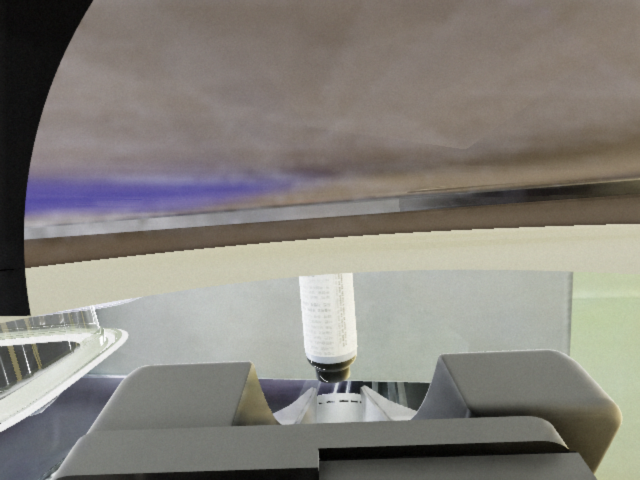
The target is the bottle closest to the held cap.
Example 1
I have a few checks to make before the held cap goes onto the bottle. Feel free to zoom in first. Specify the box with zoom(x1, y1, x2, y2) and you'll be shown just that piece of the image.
zoom(290, 330, 390, 430)
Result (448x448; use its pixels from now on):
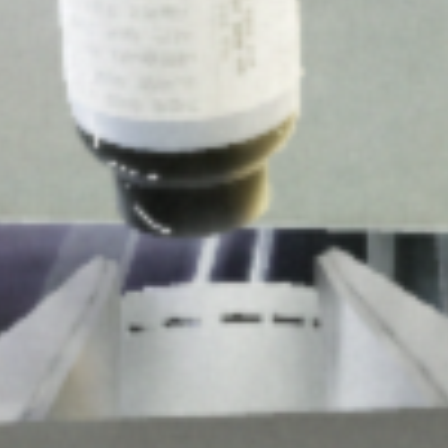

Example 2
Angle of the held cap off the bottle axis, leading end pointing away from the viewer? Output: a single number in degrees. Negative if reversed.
+37

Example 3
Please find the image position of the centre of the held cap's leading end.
[219, 296]

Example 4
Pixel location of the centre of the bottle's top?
[193, 199]

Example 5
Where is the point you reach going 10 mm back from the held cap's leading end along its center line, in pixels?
[225, 406]

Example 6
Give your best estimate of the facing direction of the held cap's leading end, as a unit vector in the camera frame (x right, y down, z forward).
[-0.02, -0.84, 0.54]

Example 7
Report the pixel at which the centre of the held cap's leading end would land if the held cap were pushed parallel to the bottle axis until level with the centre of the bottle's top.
[212, 197]
